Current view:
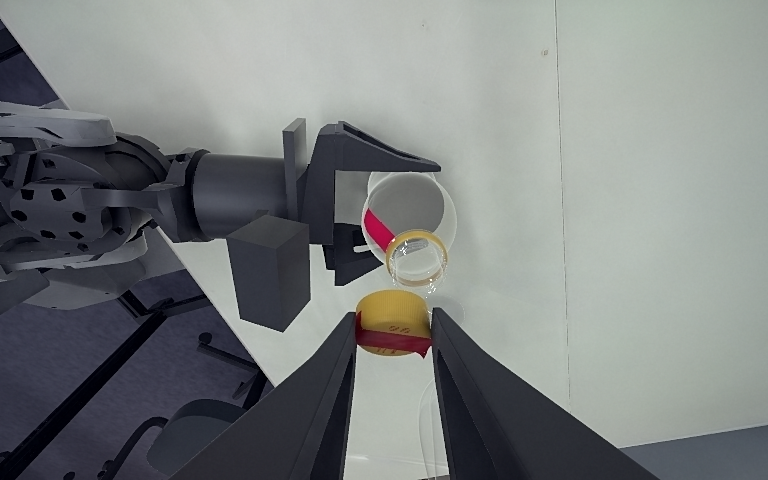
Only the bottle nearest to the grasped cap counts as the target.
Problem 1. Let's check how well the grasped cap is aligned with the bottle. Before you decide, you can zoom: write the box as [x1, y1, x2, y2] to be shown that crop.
[310, 230, 490, 410]
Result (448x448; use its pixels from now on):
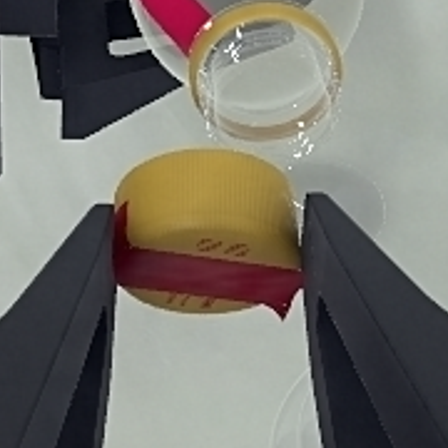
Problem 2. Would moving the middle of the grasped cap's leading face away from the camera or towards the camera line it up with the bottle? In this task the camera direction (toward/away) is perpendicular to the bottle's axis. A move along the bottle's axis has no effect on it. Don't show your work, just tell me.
towards
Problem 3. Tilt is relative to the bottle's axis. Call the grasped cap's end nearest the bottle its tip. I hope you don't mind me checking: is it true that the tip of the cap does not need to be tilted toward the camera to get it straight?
Yes
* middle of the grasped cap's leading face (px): (204,202)
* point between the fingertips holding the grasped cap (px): (208,230)
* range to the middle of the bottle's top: 13.7 cm
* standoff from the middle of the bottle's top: 19.8 mm
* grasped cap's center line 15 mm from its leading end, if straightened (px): (206,272)
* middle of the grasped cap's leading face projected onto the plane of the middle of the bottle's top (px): (201,130)
